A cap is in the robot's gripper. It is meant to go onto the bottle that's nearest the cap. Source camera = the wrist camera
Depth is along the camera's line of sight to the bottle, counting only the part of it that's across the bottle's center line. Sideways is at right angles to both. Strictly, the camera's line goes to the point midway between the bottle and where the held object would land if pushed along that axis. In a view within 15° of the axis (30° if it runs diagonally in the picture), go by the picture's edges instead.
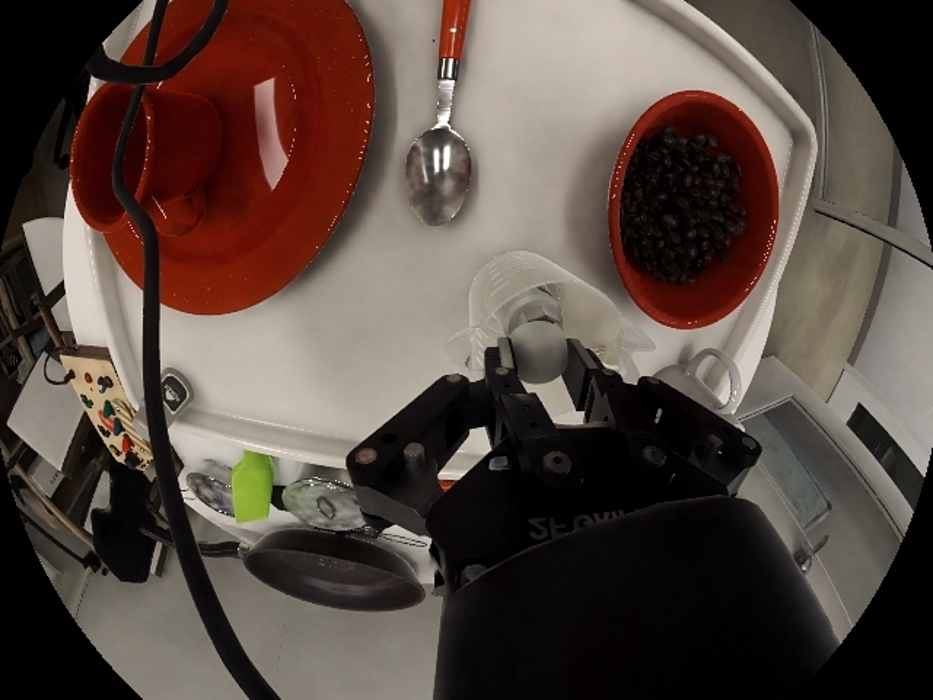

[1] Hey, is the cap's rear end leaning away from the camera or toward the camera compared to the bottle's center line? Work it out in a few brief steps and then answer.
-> Leading end at [536, 346]
10 mm back along its center line: [538, 359]
If it were straight, that would be at [541, 356]
The difference has a component of 1.3 px away from the camera
At about 1.61 px/mm, that's 1.3 / 1.61 = 0.8 mm
Its rear end leans asin(0.8 / 10) = 5° that way, so its leading end points toward the camera
=> away
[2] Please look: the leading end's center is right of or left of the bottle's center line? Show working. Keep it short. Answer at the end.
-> Leading end at [536, 346], bottle at [541, 337]
Gap along the axis ≈ 6.2 mm
Pushed straight on, it lands at [533, 340]
Its miss has a component of 9.0 px left
Scale that way ≈ 1.86 px/mm
Offset = 9.0 / 1.86 = 4.8 mm
=> left
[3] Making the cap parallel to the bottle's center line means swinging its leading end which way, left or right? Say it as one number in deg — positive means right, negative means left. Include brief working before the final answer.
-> Leading end at [536, 346]
10 mm back along its center line: [538, 359]
If it were straight, that would be at [541, 356]
The difference has a component of 3.7 px left
At about 2.01 px/mm, that's 3.7 / 2.01 = 1.8 mm
Its rear end leans asin(1.8 / 10) = 10° that way, so its leading end points right
=> -10
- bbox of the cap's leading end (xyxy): [505, 320, 566, 368]
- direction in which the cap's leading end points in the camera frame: [0.03, -0.65, 0.76]
